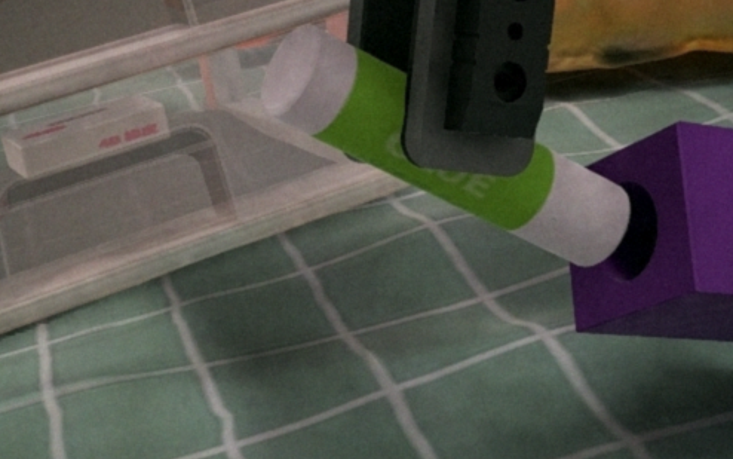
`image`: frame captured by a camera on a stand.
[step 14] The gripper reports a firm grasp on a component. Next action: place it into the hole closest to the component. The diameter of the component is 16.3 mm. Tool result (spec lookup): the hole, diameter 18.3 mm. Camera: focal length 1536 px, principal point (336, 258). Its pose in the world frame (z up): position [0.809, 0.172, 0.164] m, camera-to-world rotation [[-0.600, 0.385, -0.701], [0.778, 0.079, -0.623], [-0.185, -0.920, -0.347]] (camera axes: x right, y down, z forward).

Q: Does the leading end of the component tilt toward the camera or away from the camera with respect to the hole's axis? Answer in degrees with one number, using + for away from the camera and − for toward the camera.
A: 0
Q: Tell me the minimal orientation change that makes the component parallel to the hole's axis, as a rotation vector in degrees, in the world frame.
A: [6, 16, 2]
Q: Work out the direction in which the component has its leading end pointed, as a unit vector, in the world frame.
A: [-0.67, 0.37, -0.64]
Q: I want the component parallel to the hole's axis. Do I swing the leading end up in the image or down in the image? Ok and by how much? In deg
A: up, 17 deg
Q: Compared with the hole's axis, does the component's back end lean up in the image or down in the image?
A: up
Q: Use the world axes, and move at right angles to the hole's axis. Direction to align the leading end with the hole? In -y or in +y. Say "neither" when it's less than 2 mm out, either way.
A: +y
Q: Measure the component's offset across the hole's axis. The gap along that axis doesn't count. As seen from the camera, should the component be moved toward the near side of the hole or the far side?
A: near
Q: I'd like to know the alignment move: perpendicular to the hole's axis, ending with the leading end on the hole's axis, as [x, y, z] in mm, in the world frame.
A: [1.3, 2.7, 0.0]
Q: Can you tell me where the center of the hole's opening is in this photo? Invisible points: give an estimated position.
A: (624, 231)
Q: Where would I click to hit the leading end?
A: (600, 226)
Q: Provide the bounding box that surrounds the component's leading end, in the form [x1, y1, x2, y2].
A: [569, 185, 632, 268]
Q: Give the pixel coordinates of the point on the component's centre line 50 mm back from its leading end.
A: (383, 117)
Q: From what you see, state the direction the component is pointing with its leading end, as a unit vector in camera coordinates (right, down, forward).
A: [0.81, 0.36, 0.46]
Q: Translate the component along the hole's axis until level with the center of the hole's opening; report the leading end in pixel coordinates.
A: (614, 228)
